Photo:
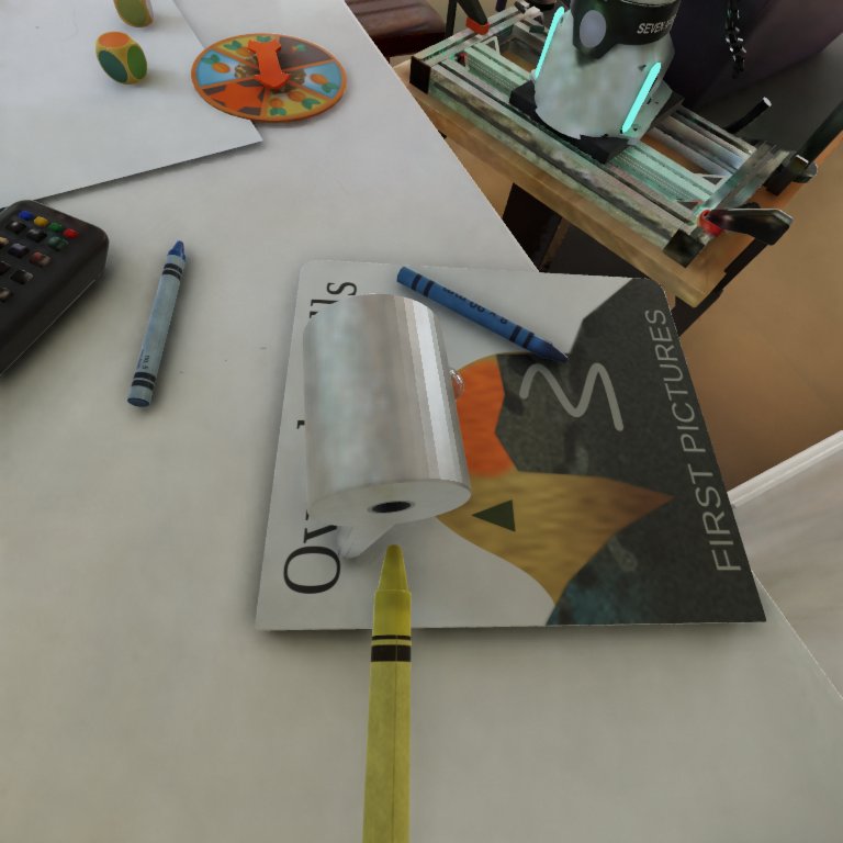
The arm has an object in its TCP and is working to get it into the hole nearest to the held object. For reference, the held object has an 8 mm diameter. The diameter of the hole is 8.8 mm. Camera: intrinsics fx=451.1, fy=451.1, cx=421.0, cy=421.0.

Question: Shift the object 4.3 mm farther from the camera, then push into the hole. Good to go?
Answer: No. That move goes the wrong way. Tilt the object's rear end 8 degrees right and 6 degrees farther from the camera, pivoting on its leading end. Move the object 4.3 mm closer to the camera. Then slide it straight in.
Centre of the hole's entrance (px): (391, 507)
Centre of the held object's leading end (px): (394, 544)
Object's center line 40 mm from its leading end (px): (387, 766)
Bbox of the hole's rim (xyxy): [371, 501, 410, 512]
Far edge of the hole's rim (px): (391, 512)
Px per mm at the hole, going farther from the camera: 1.1
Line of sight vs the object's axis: 75 degrees
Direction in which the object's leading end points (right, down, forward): [0.00, -0.86, 0.51]
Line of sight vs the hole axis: 76 degrees
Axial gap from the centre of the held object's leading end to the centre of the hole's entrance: 7.5 mm
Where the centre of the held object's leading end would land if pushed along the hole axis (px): (390, 511)
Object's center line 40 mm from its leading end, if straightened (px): (416, 759)
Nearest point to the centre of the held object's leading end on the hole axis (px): (394, 541)
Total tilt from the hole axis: 10 degrees
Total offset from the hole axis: 4.3 mm
